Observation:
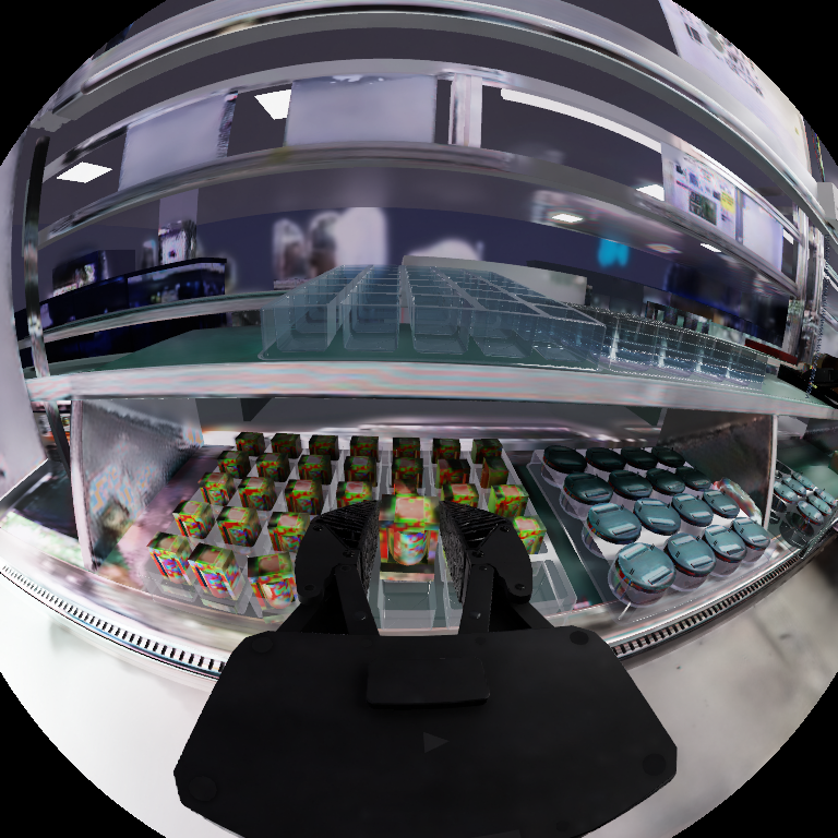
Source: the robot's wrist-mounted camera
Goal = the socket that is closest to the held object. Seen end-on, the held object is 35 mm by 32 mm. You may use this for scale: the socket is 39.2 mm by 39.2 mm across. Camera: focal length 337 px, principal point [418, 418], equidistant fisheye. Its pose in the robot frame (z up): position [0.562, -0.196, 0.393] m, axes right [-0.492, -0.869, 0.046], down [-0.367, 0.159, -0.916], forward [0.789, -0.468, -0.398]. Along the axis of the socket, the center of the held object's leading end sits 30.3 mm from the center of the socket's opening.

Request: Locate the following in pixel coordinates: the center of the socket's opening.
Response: [407, 587]
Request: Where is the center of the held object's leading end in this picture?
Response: [407, 561]
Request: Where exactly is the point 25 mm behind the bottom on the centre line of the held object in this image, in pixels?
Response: [408, 538]
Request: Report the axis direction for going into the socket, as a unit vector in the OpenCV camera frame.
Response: [-0.05, 0.92, 0.40]
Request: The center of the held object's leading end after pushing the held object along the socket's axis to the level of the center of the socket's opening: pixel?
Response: [406, 589]
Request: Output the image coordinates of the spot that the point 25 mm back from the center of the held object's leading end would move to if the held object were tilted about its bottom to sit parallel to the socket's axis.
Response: [408, 534]
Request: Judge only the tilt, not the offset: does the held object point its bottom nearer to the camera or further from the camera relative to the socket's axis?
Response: Further
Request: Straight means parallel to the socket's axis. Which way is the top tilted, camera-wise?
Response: Toward the camera.
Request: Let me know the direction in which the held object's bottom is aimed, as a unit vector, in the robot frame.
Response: [0.12, -0.07, -0.99]
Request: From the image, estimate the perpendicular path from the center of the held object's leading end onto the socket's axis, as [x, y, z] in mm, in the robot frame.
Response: [1.6, -1.5, 0.0]
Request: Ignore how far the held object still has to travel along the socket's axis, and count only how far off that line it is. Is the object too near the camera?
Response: Yes
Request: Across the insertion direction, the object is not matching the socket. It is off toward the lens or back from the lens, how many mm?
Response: Toward the lens, 2.2 mm.
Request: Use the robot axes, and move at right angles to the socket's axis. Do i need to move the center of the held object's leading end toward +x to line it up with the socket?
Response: Yes
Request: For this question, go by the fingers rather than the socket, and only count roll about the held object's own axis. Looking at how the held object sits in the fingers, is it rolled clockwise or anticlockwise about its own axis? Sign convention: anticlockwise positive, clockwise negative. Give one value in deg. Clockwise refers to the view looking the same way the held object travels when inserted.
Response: -2
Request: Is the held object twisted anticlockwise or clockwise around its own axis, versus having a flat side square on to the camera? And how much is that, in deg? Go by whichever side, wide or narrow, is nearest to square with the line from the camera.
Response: 0°
